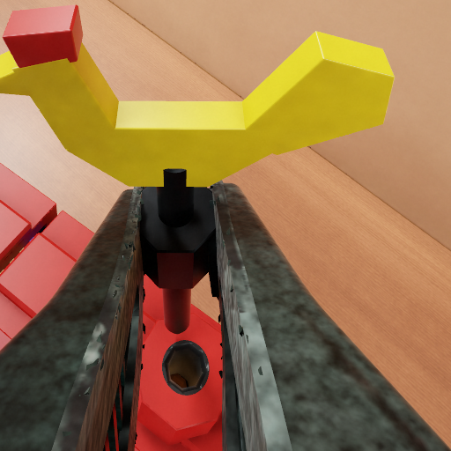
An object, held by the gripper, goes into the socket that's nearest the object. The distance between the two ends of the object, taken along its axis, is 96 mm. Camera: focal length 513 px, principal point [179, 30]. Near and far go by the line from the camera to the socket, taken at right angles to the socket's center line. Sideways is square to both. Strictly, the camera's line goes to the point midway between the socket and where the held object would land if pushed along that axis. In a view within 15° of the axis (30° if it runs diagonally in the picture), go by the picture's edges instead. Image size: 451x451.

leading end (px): [177, 328]
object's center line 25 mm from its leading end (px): [176, 284]
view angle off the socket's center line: 16°
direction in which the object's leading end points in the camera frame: [0.00, 0.75, 0.66]
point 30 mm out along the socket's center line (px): [206, 320]
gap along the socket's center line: 3 mm
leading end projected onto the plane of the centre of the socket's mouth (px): [175, 332]
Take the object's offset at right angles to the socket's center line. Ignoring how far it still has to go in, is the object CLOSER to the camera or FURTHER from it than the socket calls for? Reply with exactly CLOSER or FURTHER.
FURTHER
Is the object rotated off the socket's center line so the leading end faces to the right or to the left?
right
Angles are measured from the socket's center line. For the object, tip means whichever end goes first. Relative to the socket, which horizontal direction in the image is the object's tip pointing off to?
Right
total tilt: 7°
